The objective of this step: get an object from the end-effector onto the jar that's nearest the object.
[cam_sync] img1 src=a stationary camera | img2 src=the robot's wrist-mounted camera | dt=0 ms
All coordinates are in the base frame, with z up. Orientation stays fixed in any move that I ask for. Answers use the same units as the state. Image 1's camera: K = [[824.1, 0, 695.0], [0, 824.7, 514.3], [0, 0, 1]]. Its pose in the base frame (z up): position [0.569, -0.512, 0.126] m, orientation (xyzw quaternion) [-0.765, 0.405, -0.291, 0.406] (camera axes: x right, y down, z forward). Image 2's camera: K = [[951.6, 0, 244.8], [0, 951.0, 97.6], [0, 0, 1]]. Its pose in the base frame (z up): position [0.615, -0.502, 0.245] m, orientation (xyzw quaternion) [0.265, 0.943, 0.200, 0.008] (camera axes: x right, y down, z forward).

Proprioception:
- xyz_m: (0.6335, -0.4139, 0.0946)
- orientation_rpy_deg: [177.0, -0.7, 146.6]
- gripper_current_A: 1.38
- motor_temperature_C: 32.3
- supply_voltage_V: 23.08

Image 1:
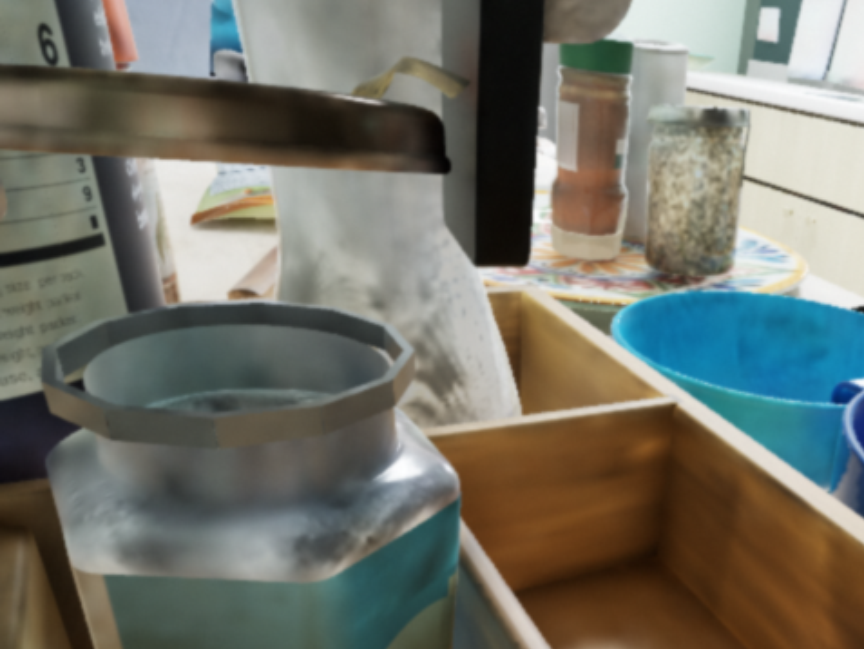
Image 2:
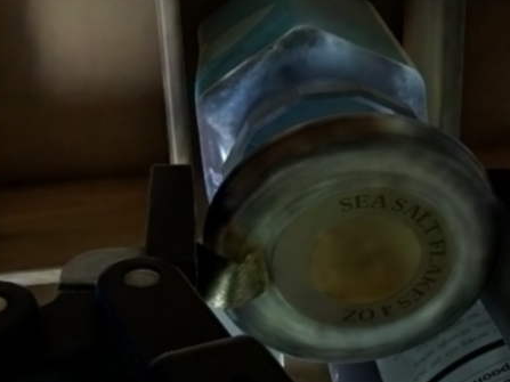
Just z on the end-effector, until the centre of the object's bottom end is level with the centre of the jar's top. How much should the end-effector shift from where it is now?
(0.0000, 0.0000, -0.0244)
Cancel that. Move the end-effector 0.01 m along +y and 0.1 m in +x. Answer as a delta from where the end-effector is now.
(0.1000, 0.0100, 0.0000)
